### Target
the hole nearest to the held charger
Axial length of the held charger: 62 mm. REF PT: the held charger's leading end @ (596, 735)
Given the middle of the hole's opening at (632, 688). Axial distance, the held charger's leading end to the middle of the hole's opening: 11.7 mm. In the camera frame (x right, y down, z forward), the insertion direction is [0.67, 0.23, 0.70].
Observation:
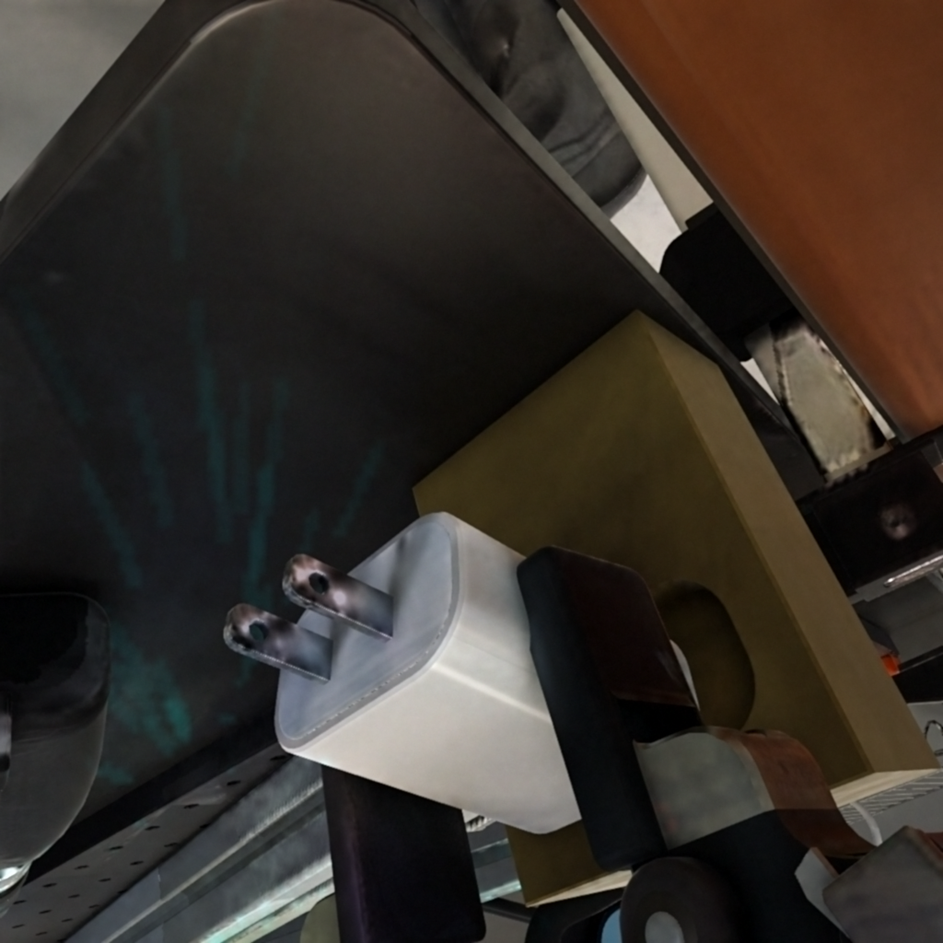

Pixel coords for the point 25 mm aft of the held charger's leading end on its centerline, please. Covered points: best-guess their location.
(482, 684)

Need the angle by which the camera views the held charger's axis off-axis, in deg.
44

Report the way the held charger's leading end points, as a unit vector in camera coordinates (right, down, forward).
[0.73, 0.45, 0.51]

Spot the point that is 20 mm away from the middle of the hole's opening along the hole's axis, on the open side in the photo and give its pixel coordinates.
(562, 682)

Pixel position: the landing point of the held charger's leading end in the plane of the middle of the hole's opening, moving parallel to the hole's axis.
(636, 735)

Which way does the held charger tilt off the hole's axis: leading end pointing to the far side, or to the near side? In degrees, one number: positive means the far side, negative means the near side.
-8

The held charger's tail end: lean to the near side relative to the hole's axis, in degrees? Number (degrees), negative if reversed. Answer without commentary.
-8

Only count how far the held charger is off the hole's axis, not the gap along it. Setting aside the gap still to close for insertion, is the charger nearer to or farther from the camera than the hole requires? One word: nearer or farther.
nearer

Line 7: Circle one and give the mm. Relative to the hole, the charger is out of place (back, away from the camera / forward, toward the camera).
Forward, toward the camera, 0.8 mm

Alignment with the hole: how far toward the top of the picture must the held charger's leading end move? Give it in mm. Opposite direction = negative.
+7.7

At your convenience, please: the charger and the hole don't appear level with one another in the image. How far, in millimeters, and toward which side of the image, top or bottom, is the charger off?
Toward the bottom, 7.7 mm

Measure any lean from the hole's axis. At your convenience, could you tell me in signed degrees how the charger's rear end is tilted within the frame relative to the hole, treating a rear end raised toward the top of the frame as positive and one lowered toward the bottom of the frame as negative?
+15°

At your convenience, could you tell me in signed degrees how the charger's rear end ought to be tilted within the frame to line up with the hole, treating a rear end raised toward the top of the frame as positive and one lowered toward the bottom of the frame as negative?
-15°
